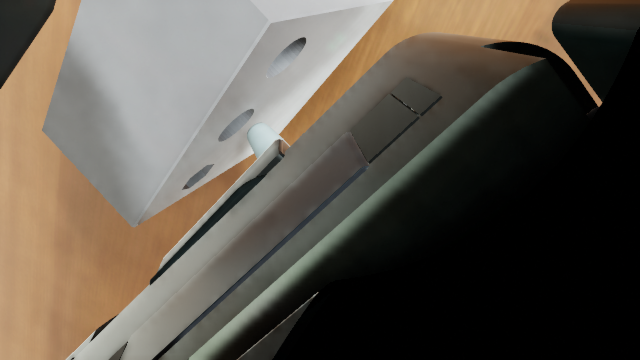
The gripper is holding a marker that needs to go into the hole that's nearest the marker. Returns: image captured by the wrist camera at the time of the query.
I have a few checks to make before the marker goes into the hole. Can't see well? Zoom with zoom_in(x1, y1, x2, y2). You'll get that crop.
zoom_in(180, 50, 290, 160)
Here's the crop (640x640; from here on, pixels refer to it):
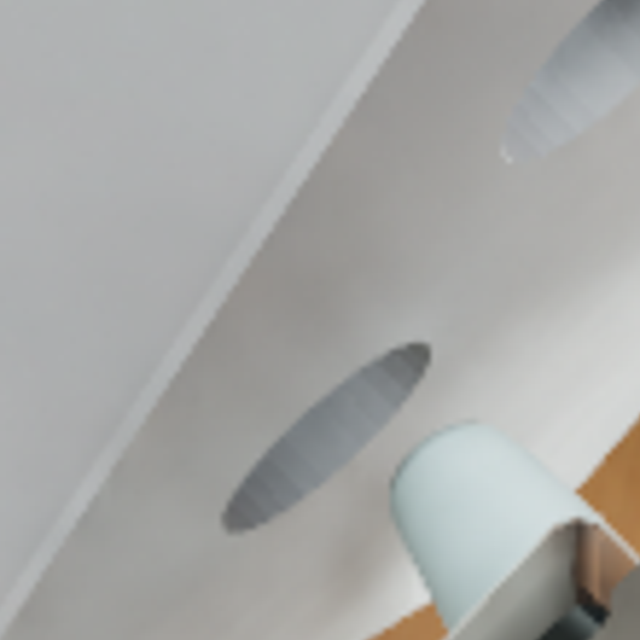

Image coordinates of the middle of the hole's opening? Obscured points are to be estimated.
[328, 438]

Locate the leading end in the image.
[436, 458]

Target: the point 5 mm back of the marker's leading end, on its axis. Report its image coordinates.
[485, 522]

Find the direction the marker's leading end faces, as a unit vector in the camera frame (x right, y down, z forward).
[-0.59, -0.74, 0.33]

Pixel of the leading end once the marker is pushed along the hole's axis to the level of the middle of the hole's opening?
[386, 405]

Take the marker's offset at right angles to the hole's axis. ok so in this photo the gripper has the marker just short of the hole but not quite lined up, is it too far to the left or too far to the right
too far to the right

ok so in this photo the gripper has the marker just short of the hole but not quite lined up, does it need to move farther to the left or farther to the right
farther to the left

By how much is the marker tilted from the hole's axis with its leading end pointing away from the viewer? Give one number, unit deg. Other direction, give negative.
18.9

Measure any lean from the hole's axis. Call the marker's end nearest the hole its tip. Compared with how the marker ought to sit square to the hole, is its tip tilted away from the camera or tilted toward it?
Away from the camera

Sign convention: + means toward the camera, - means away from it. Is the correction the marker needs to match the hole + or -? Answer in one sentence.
The correction is +.

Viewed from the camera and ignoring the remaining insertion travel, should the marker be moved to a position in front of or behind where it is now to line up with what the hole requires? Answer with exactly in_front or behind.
in_front

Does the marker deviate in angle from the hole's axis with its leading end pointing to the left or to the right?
right
